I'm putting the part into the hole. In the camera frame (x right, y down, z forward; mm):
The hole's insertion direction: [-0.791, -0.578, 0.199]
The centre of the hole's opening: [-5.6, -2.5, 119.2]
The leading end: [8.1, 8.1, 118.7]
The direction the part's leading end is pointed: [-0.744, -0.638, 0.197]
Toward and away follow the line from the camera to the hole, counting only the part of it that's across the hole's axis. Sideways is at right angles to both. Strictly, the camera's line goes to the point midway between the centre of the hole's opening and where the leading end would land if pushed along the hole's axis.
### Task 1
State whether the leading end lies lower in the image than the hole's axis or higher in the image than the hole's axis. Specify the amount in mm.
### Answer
0.4 mm lower
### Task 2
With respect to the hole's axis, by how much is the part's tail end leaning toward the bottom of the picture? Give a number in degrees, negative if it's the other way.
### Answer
4
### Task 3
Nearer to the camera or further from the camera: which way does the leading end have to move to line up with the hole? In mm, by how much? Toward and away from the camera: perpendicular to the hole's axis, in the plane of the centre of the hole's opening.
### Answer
3.0 mm nearer
